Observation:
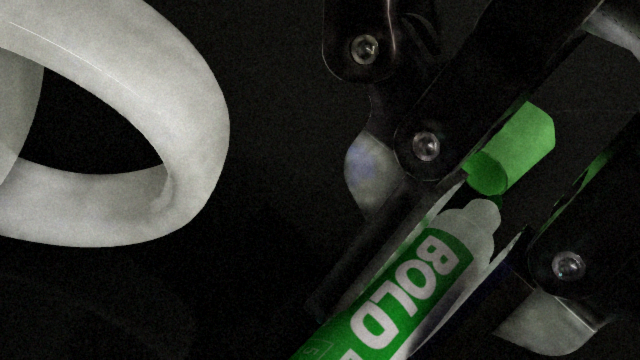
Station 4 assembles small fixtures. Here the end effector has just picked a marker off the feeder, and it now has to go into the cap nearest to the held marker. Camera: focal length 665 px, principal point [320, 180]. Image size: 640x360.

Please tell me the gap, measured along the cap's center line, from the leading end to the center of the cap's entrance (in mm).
5 mm
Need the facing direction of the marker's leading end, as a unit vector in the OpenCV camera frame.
[0.61, -0.47, 0.64]
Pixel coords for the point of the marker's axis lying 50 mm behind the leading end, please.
[394, 314]
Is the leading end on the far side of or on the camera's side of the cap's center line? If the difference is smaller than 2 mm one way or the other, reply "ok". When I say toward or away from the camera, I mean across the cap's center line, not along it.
Camera's side
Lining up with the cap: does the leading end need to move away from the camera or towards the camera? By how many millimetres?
Away, 4 mm
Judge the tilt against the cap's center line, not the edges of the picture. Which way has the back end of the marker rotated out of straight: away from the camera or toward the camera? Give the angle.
Toward the camera, 10°
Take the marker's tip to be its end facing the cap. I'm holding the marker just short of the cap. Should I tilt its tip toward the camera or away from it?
Toward the camera.
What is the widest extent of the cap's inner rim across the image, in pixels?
52 px
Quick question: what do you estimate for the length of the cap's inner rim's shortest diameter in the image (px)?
34 px
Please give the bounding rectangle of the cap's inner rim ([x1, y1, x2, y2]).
[460, 151, 505, 194]
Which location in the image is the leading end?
[499, 197]
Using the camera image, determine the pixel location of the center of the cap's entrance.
[482, 173]
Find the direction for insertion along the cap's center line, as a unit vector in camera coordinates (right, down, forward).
[0.65, -0.56, 0.51]
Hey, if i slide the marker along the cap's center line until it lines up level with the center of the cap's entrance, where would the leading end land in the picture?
[510, 184]
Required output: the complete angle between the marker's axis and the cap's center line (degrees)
10°
